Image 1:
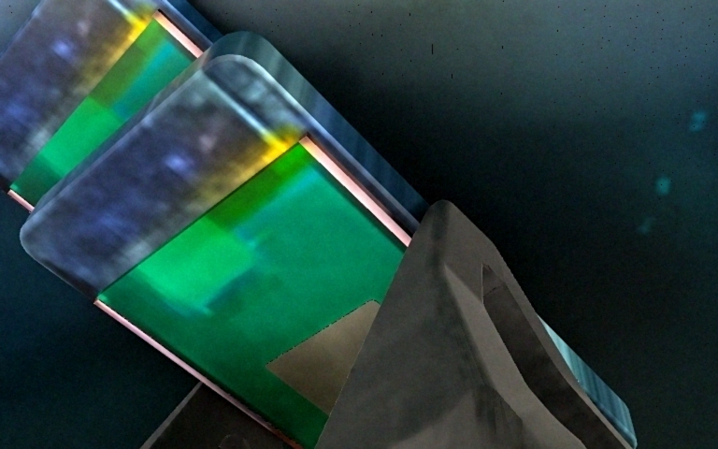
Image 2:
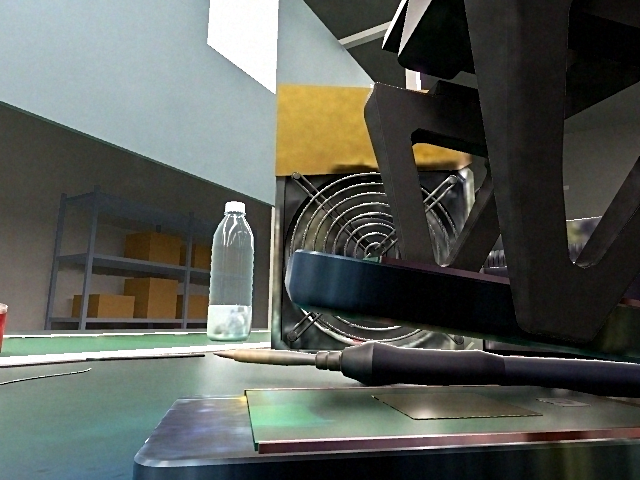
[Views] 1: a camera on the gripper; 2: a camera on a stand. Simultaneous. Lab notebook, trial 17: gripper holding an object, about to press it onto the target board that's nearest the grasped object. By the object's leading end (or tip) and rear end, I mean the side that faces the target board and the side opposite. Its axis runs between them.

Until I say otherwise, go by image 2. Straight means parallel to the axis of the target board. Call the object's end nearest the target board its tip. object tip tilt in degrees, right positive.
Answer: -10

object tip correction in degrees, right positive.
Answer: 10

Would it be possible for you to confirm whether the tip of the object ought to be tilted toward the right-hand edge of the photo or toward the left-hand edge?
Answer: It ought to be tilted toward the right-hand edge.

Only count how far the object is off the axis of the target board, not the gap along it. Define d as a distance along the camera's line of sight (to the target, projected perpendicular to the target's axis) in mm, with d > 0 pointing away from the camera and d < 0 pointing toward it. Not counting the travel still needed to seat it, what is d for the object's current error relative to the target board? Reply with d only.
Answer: 22.8

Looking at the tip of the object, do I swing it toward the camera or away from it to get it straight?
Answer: Toward

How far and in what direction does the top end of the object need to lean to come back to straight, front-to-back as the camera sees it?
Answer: 3° away from the camera

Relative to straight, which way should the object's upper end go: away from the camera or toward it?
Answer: Its upper end should go away from the camera.

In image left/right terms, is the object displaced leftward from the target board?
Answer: No
